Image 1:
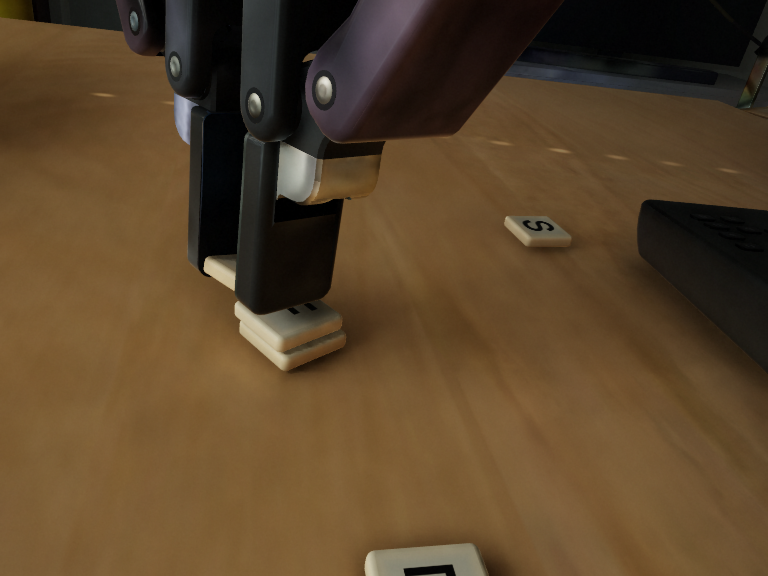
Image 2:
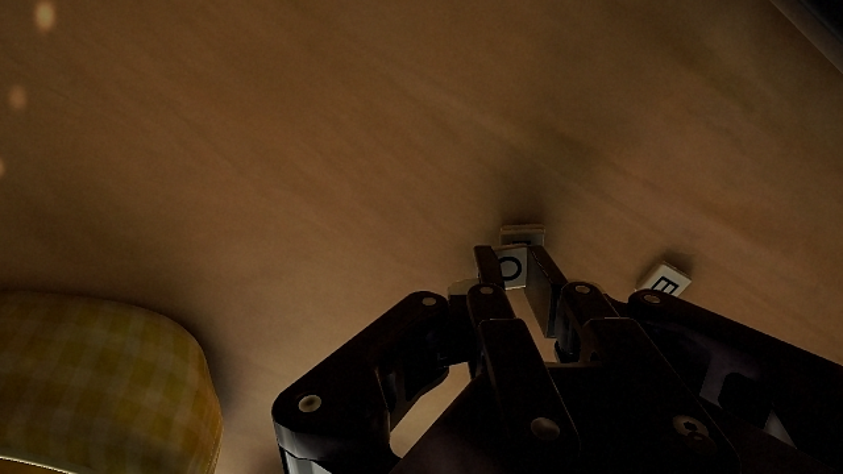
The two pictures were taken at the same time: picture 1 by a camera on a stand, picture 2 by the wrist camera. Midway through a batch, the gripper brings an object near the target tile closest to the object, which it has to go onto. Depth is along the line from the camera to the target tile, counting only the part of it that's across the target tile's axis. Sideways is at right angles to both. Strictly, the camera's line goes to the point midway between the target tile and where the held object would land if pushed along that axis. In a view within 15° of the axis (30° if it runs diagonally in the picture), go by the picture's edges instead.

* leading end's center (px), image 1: [258, 282]
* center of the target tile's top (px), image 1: [289, 308]
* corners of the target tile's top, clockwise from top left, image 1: [231, 300], [297, 280], [345, 315], [279, 340]
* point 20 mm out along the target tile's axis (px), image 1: [295, 230]
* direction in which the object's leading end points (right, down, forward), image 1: [-0.24, 0.90, 0.36]
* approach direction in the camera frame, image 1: [-0.14, 0.86, 0.49]
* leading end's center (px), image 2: [505, 265]
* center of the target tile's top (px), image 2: [521, 252]
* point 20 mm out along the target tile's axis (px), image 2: [534, 275]
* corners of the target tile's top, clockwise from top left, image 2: [500, 233], [545, 231], [541, 270], [498, 272]
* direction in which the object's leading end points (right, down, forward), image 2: [0.02, -0.26, 0.97]
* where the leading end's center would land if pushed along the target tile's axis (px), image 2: [503, 260]
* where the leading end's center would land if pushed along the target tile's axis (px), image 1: [257, 297]
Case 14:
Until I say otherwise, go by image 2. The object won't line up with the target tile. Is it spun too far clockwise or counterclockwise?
It's spun 6° too far counterclockwise.
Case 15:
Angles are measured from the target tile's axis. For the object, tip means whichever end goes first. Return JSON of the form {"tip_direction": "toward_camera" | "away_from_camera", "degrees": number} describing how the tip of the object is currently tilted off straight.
{"tip_direction": "away_from_camera", "degrees": 9}
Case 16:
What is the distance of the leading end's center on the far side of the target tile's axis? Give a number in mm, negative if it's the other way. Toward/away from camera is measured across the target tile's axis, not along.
0.2
